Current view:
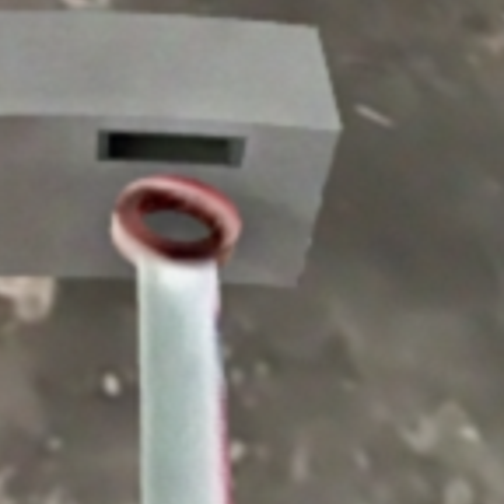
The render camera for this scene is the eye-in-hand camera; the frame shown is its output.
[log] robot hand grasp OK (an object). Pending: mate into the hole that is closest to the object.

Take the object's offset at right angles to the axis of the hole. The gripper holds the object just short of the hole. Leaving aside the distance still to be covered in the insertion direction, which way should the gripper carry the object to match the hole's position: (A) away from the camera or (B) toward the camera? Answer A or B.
B

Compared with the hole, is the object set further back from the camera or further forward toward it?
Further back

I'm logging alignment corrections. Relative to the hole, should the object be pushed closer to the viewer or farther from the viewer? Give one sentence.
It should be pushed closer to the viewer.

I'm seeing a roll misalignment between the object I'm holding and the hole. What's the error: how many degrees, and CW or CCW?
5° CW

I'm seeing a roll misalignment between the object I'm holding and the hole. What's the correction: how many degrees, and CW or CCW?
5° CCW

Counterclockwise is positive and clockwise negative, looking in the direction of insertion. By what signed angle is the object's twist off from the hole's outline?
-5°
